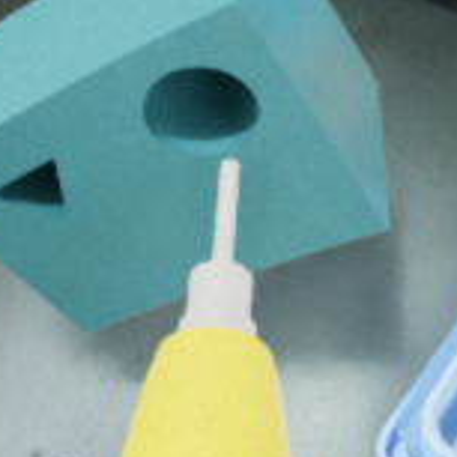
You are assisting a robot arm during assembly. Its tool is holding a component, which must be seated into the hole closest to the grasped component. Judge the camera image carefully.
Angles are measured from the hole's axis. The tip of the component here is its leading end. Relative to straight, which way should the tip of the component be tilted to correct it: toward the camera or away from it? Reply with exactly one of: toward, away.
away

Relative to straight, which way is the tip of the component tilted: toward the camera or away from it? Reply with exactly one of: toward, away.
toward

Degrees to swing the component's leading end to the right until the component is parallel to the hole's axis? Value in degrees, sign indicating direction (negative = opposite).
1

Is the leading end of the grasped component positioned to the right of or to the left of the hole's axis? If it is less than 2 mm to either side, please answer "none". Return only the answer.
right

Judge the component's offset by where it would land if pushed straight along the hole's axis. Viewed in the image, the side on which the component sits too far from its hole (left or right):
Right

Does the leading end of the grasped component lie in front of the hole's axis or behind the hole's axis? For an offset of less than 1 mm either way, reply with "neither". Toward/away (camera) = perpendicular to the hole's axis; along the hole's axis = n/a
in front

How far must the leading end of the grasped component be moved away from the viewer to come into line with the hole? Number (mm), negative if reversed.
2.8
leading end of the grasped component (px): (230, 165)
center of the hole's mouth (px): (200, 112)
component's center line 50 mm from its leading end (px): (209, 432)
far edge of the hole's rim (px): (196, 154)
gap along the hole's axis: 17.6 mm
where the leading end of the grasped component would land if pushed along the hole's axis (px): (236, 104)
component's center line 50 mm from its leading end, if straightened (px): (207, 414)
